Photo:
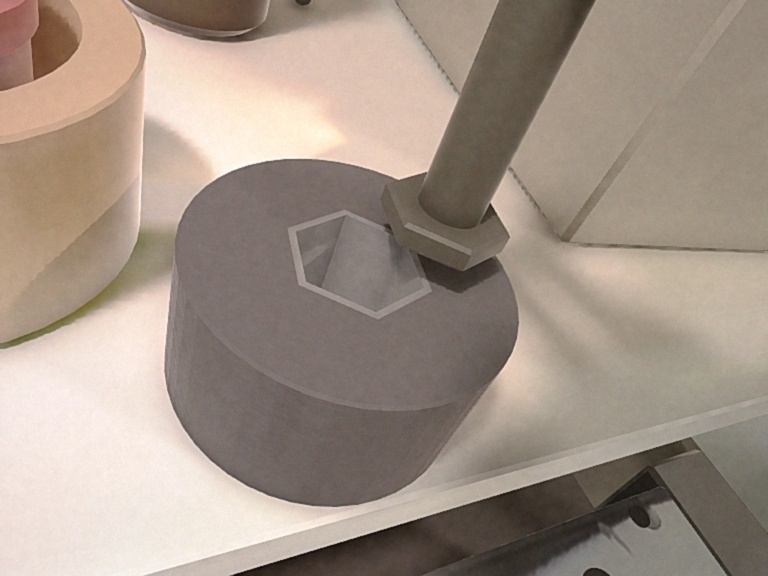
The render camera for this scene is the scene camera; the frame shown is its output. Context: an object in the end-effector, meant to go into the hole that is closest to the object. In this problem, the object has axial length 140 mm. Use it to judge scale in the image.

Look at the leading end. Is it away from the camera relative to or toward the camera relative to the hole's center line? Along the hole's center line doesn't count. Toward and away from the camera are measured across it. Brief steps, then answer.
Leading end at x=439, y=228, hole at x=359, y=259
Gap along the axis ≈ 10.1 mm
Pushed straight in, it lands at x=425, y=257
Its miss has a component of 28.5 px away from the camera
Scale that way ≈ 2.35 px/mm
Offset = 28.5 / 2.35 = 12.1 mm
=> Away
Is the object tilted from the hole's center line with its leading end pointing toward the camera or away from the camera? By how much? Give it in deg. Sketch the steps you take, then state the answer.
If it were straight, the object would be seen about 57° from end-on
It's seen about 58° from end-on
Its back end leans 58 - 57 = 1° away from the camera, so its leading end points toward the camera
=> Toward, 1 degree
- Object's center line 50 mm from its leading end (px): x=530, y=39
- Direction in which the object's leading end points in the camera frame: [-0.31, 0.70, 0.64]
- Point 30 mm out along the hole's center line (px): x=397, y=161
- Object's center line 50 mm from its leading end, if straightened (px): x=530, y=40
